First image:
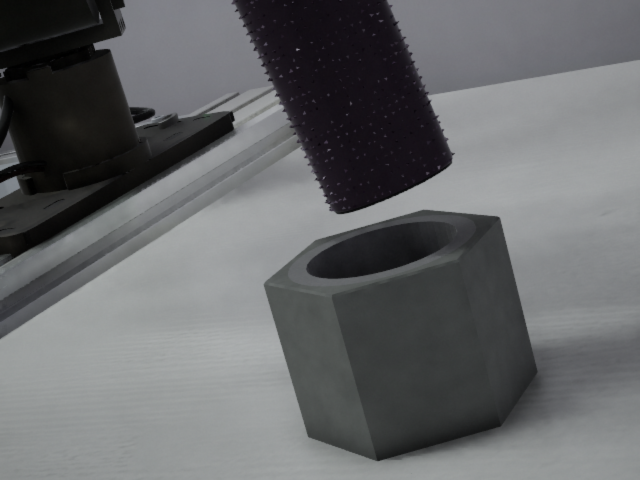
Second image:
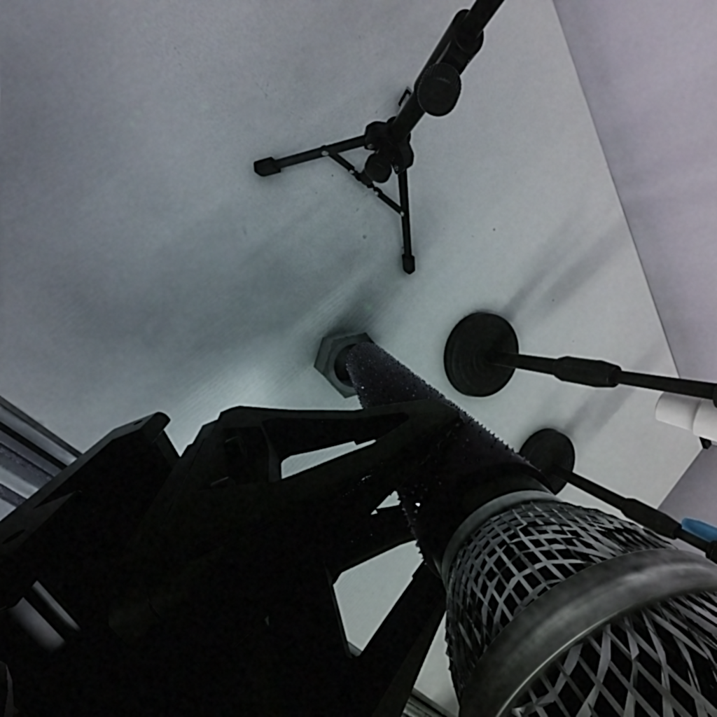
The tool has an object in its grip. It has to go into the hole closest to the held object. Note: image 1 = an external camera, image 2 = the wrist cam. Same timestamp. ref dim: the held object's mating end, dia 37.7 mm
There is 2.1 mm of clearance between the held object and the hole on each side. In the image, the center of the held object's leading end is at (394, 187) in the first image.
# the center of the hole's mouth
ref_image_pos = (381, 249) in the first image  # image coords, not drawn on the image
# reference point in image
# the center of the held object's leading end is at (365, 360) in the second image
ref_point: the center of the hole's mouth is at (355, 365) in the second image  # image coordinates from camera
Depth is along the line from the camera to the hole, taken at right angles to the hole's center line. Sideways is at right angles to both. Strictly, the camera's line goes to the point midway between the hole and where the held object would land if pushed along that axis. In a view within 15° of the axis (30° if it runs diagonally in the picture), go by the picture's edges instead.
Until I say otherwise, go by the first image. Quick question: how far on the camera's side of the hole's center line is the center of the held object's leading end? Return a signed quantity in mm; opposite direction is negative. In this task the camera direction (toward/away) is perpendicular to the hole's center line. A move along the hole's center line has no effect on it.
1.3
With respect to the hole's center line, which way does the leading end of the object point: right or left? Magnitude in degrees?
9.2° right
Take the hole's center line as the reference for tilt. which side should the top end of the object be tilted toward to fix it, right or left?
right
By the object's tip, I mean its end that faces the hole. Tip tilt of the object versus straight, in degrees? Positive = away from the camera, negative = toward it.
-6.3°
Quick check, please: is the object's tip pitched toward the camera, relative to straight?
Yes
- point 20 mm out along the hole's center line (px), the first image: (362, 179)
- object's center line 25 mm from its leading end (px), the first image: (355, 101)
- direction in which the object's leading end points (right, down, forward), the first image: [0.41, 0.90, 0.14]
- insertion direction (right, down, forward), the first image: [0.26, 0.93, 0.25]
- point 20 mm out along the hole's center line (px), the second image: (362, 369)
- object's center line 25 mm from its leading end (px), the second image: (371, 368)
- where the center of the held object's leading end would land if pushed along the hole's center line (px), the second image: (359, 358)
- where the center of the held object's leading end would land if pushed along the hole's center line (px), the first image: (408, 243)
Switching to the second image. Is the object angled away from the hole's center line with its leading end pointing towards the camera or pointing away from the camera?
away
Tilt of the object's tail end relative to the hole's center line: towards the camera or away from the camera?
towards
